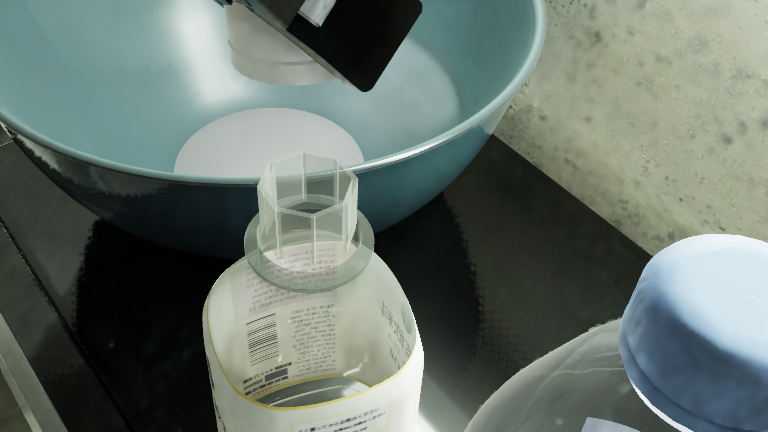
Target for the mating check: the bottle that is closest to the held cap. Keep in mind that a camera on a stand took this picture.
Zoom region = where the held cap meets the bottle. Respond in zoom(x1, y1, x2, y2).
zoom(110, 0, 470, 360)
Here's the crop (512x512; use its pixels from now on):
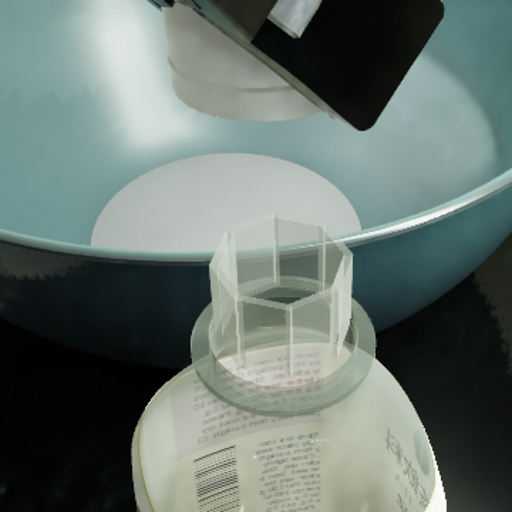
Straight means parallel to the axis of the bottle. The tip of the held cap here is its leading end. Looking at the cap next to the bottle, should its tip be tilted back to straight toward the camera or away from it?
Its tip should be tilted back away from the camera.
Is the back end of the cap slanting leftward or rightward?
It slants leftward.
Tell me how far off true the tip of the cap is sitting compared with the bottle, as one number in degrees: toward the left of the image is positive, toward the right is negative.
-4°
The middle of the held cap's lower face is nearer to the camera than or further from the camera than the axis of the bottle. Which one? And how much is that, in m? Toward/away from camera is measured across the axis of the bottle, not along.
0.0018 m further
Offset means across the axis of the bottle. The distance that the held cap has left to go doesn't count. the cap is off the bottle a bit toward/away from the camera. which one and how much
away, 1.8 mm
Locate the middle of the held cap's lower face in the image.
(271, 74)
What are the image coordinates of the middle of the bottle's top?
(281, 259)
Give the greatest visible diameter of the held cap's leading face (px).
200
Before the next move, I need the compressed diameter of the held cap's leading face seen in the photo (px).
89
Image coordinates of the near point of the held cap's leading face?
(271, 122)
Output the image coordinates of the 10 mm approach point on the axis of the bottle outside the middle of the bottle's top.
(280, 214)
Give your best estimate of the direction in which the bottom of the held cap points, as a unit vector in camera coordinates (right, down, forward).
[0.03, 0.79, 0.61]
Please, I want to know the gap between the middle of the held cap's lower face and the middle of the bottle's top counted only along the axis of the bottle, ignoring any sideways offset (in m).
0.0354
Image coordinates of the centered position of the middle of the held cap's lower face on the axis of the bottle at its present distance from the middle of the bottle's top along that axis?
(278, 81)
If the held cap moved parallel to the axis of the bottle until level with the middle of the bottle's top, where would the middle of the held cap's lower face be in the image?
(275, 252)
